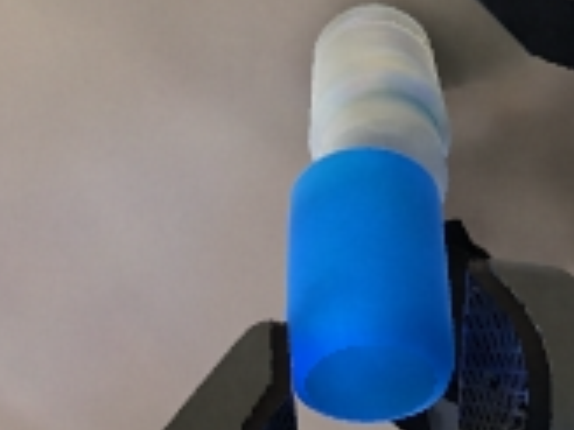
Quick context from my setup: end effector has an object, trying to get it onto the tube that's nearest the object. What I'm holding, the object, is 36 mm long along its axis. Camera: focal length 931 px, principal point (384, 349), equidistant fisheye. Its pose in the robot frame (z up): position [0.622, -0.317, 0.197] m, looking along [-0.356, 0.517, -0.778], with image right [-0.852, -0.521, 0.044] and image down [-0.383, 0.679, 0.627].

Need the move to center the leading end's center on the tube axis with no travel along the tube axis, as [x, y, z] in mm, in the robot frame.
[-2.6, -2.2, 0.0]

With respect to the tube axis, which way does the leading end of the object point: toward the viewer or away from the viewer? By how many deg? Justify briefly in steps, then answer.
If it were straight, the object would be seen about 30° from end-on
It's seen about 44° from end-on
Its tail end leans 44 - 30 = 14° away from the viewer, so its leading end points toward the viewer
Final answer: 14° toward

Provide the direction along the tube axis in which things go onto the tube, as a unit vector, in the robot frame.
[0.00, 0.00, -1.00]

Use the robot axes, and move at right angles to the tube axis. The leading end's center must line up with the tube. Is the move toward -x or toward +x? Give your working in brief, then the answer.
Move to the right ≈ 3.4 mm, along [-0.82, -0.57, 0.00]
Move away from the viewer ≈ -0.3 mm, along [-0.57, 0.82, 0.00]
x: 3.4 × -0.82 + -0.3 × -0.57 = -2.6 mm
Final answer: -x

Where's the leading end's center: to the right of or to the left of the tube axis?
left

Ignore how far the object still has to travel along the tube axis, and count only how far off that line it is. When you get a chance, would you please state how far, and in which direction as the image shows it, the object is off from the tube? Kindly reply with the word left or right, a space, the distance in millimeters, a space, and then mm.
left 3.4 mm

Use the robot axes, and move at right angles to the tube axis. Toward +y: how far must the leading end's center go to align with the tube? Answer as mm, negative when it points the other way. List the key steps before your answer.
Move to the right ≈ 3.4 mm, along [-0.82, -0.57, 0.00]
Move away from the viewer ≈ -0.3 mm, along [-0.57, 0.82, 0.00]
y: 3.4 × -0.57 + -0.3 × 0.82 = -2.2 mm
Final answer: -2.2

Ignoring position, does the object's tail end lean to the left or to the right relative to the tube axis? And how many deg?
1° left

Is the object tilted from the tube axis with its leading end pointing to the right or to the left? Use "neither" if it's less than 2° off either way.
neither
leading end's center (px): (364, 203)
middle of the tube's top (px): (384, 185)
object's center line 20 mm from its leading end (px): (367, 296)
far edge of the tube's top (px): (387, 240)
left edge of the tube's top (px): (318, 189)
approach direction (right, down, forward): [-0.04, -0.63, 0.78]
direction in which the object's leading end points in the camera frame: [-0.04, -0.80, 0.60]
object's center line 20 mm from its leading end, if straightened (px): (368, 271)
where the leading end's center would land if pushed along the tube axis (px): (364, 188)
